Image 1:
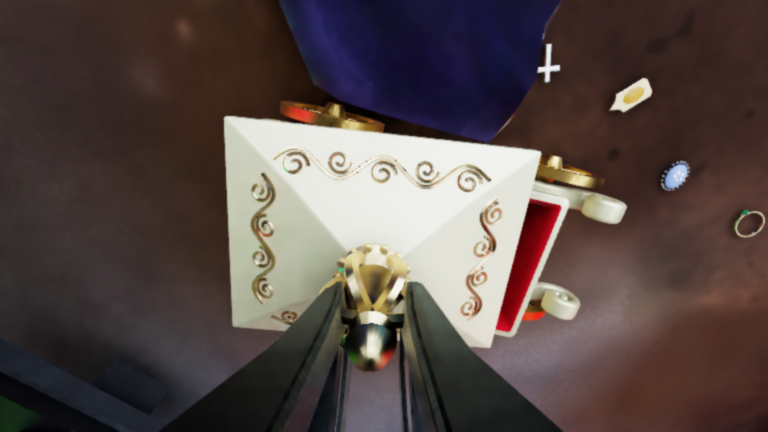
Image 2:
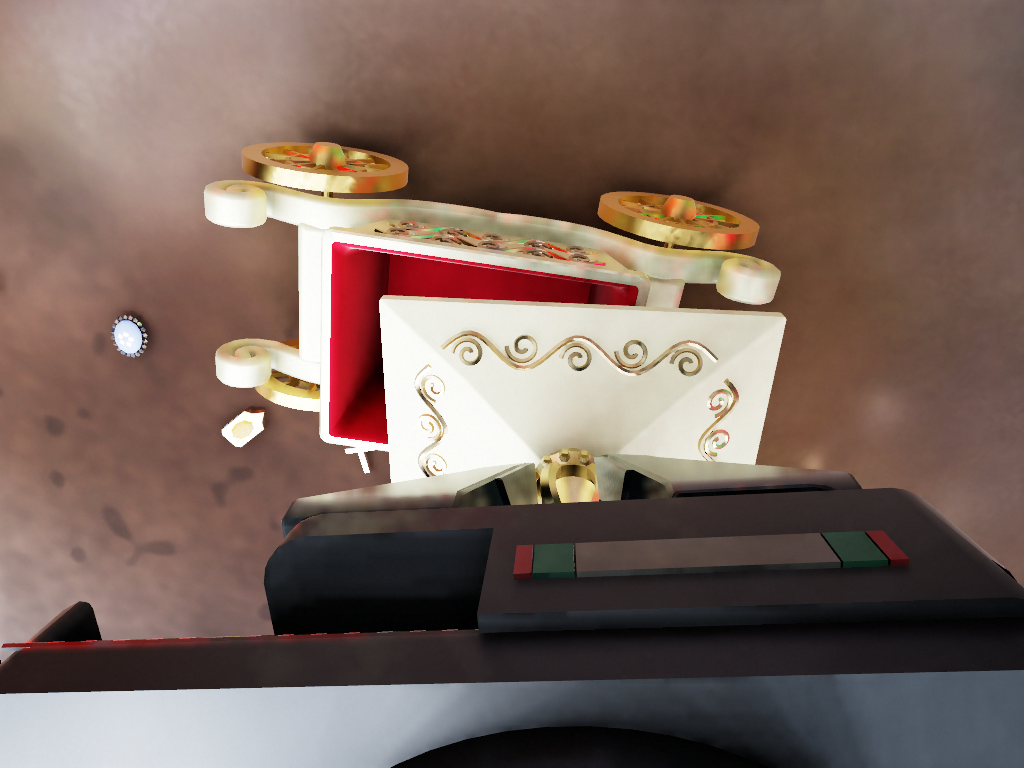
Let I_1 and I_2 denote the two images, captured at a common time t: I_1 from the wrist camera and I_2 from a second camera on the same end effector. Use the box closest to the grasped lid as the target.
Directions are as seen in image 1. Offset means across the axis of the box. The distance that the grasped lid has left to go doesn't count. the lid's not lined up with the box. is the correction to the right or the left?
to the right
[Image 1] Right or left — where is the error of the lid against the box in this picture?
Left
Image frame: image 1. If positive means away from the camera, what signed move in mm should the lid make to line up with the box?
+18 mm
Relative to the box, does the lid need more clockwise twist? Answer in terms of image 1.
Yes.
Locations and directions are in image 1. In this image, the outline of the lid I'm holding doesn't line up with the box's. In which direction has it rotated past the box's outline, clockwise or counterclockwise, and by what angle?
Counterclockwise, 7°.
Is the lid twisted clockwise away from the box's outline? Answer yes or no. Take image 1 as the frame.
No
